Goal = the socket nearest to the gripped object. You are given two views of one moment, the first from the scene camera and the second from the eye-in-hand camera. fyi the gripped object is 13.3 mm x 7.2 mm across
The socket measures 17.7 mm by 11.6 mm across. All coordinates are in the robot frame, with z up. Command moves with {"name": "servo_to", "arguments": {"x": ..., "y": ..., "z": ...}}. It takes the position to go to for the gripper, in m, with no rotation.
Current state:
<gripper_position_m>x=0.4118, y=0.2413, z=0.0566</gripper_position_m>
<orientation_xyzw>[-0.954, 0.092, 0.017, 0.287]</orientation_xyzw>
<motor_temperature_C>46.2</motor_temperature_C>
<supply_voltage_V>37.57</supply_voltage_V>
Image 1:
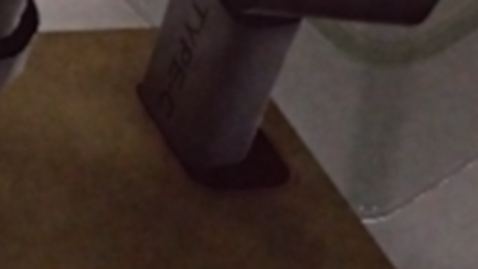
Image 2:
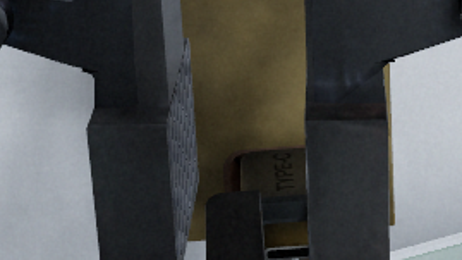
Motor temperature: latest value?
46.2 C
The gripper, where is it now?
x=0.4118, y=0.2413, z=0.0566
